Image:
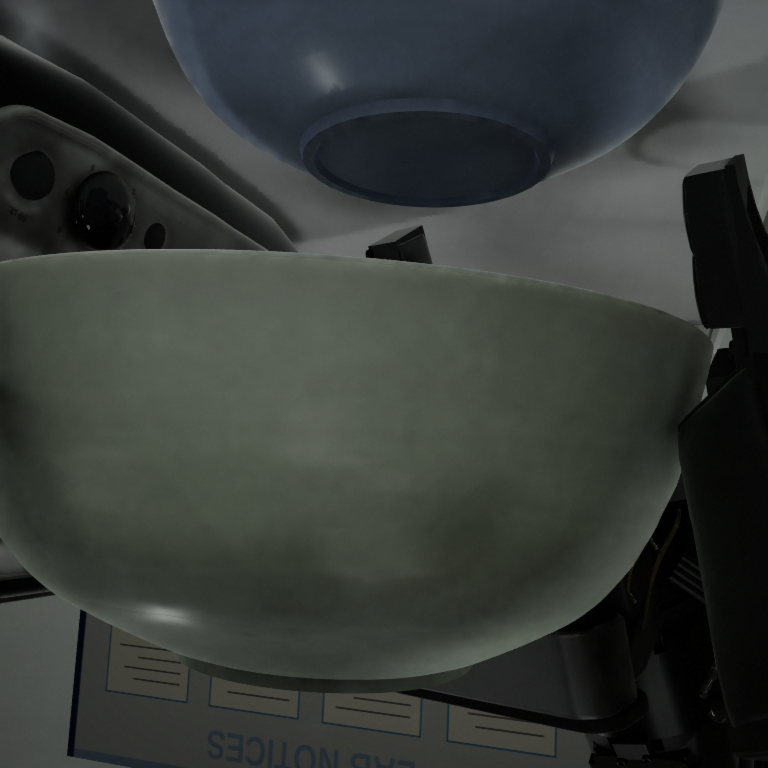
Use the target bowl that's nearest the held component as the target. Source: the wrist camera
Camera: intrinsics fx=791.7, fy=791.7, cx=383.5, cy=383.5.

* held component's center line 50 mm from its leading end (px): (322, 609)
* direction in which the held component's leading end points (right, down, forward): [0.06, -0.99, 0.10]
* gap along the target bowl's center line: 41.7 mm
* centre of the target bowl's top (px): (425, 166)
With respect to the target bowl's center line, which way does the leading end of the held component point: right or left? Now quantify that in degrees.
right, 1°
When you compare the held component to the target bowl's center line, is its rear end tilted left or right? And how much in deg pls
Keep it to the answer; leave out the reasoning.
left, 1°
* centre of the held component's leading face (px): (341, 339)
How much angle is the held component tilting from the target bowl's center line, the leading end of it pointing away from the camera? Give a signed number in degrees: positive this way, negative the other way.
-1
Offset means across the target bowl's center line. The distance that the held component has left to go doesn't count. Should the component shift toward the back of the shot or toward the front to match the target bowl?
Toward the back
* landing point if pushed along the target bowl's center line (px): (352, 128)
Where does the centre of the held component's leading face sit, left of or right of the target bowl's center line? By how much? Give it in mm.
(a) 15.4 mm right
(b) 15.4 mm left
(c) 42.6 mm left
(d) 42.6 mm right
b
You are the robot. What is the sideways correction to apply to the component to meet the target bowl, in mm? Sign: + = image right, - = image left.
+15.4 mm
